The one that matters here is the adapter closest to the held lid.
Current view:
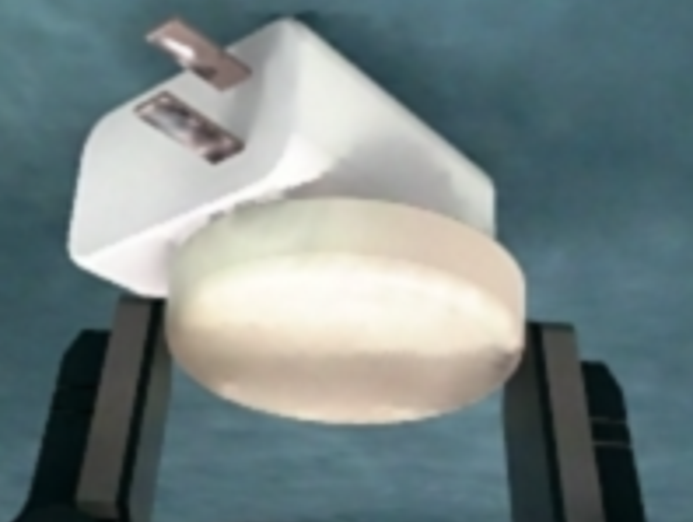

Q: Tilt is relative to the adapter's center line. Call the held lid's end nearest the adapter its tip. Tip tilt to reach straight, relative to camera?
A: 2° toward the camera.
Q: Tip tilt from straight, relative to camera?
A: 2° away from the camera.
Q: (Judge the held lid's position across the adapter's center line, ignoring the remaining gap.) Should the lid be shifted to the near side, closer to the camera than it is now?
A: No
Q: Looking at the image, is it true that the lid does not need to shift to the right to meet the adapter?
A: Yes
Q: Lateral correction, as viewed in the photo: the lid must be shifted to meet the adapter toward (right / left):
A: Left
